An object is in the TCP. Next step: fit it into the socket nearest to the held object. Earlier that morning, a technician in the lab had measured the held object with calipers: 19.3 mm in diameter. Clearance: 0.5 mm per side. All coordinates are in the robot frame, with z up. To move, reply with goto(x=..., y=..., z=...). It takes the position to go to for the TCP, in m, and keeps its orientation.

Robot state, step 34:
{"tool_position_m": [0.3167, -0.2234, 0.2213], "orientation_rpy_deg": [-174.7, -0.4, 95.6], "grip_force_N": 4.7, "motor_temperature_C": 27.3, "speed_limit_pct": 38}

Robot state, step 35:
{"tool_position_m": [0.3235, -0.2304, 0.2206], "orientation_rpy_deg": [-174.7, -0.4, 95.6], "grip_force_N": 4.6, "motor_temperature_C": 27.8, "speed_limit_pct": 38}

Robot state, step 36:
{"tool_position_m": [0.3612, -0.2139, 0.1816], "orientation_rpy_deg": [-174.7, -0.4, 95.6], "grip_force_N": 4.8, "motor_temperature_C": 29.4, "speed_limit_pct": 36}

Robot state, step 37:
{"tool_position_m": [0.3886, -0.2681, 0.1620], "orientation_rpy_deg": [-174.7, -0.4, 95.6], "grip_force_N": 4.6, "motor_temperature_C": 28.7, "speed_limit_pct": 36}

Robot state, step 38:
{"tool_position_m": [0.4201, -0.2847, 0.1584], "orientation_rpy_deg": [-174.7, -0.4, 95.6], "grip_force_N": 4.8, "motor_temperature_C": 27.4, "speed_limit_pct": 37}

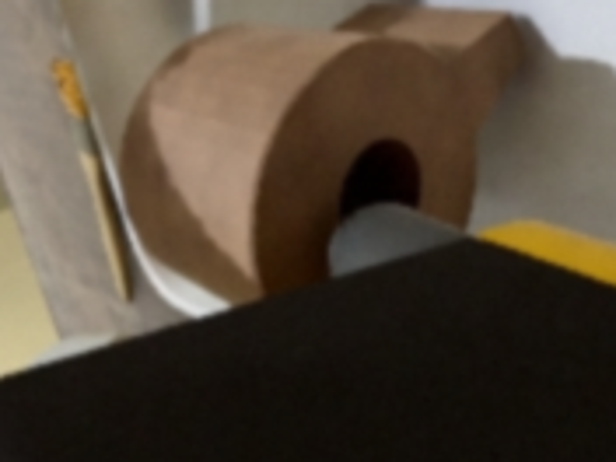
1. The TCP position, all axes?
[0.4201, -0.2847, 0.1584]
